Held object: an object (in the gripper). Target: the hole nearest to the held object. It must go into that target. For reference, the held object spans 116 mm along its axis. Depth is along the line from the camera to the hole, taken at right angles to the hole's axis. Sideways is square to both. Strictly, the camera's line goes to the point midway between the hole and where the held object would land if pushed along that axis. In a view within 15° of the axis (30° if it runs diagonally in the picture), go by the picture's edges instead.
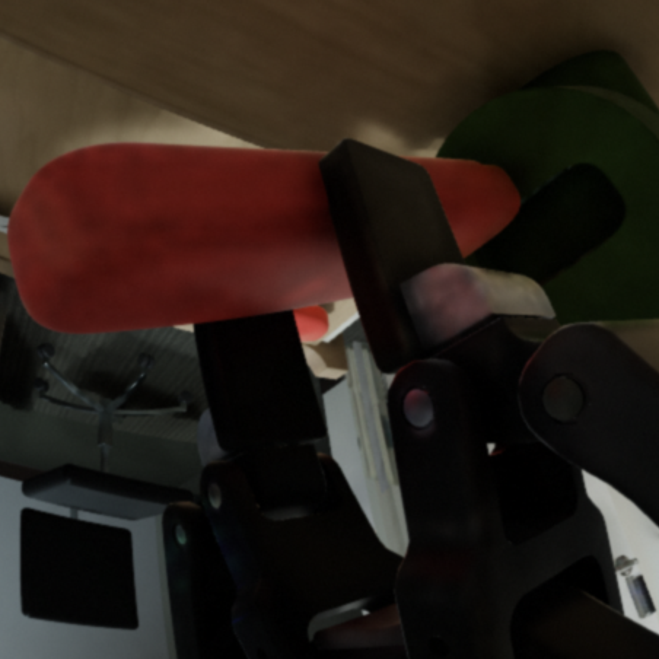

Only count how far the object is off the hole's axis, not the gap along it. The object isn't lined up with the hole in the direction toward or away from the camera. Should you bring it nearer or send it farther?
Nearer
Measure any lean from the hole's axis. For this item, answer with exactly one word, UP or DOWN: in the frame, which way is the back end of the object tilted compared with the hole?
UP
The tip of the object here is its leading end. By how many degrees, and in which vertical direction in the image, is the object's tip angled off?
8.2° down
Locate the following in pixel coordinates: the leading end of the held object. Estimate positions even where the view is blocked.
[457, 223]
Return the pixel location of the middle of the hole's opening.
[546, 233]
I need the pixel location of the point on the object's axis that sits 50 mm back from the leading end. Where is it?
[338, 235]
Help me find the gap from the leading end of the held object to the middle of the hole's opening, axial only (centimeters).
0.61 cm
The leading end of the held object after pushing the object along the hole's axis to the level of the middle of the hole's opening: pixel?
[467, 219]
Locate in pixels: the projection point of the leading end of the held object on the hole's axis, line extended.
[538, 238]
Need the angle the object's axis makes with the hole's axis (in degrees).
9.0°
